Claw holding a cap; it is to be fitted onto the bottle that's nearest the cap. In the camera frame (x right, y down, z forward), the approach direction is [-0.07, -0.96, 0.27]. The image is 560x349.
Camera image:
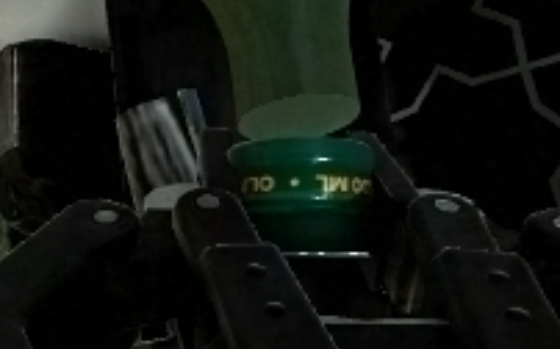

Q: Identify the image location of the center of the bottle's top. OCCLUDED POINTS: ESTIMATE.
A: (298, 119)
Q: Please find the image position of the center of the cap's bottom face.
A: (298, 148)
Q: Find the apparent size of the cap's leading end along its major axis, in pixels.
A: 147
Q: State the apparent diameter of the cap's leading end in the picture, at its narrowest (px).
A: 24
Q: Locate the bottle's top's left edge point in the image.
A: (237, 130)
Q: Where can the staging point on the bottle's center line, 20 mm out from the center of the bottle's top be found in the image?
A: (311, 211)
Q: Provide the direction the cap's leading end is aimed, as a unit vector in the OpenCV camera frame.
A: [0.02, -1.00, 0.07]
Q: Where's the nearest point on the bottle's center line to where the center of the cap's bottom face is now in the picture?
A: (300, 137)
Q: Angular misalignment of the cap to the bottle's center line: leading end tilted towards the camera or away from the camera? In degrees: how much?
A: 10 deg towards
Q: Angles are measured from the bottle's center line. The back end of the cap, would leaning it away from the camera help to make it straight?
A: No
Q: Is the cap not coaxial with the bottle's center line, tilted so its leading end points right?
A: Yes
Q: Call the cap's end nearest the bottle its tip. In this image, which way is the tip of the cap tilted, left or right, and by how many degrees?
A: Right, 8 degrees
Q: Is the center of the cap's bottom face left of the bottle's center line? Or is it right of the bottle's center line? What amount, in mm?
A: 0.8 mm left
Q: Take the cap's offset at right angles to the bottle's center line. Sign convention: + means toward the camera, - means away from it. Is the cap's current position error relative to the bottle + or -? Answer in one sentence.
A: The error is -.
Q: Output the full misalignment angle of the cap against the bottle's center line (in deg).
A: 13
